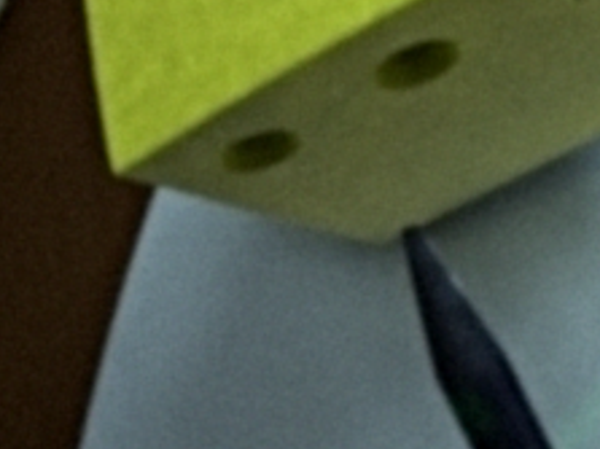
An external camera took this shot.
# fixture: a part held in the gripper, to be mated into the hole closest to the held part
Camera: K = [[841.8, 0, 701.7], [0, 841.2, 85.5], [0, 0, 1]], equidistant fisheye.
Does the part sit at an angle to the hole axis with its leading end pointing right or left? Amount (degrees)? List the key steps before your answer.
Leading end at (407, 226)
20 mm back along its center line: (473, 371)
If it were straight, that would be at (468, 374)
The difference has a component of 3.8 px right
At about 7.92 px/mm, that's 3.8 / 7.92 = 0.5 mm
Its rear end leans asin(0.5 / 20) = 1° that way, so its leading end points left
Answer: Left, 1°
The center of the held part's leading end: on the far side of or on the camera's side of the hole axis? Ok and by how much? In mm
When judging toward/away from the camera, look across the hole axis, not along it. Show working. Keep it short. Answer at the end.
Leading end at (407, 226), hole at (417, 65)
Gap along the axis ≈ 19.3 mm
Pushed straight in, it lands at (360, 95)
Its miss has a component of 8.3 px away from the camera
Scale that way ≈ 3.24 px/mm
Offset = 8.3 / 3.24 = 2.6 mm
Answer: Far side, 2.6 mm
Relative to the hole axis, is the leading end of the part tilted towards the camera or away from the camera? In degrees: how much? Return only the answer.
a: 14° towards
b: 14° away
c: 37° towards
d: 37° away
a
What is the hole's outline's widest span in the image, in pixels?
94 px
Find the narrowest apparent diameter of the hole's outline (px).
41 px
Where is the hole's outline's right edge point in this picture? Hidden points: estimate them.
(461, 49)
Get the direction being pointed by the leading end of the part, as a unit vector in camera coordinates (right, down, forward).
[-0.40, -0.91, 0.05]
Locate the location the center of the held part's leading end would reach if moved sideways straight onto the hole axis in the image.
(468, 196)
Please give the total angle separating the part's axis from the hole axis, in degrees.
14°
